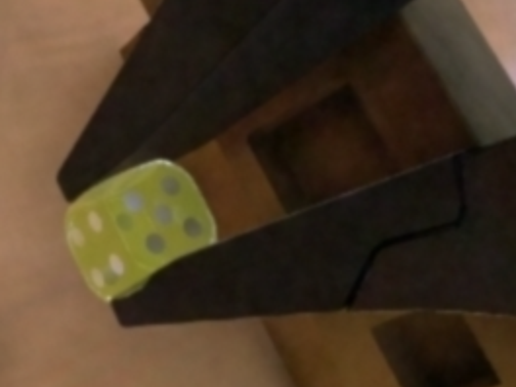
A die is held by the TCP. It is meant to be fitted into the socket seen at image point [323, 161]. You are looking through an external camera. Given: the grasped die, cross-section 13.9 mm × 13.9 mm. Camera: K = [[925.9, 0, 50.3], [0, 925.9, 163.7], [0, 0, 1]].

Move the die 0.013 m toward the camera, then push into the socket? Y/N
No. Swing the die's back end 4° up in the image and 21° toward the camera, pivoting on its leading end. Then make that move, and guide it straight in.

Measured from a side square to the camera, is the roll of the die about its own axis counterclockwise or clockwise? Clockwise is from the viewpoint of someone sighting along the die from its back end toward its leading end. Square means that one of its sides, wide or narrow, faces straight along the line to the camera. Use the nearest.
Counterclockwise
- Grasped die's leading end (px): [180, 215]
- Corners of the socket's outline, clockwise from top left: [244, 137], [344, 73], [411, 189], [303, 245]
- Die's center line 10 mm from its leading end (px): [120, 240]
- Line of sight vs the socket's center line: 25°
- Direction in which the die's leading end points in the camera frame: [0.83, -0.29, 0.47]
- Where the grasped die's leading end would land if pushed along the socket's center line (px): [249, 193]
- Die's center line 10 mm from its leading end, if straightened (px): [137, 228]
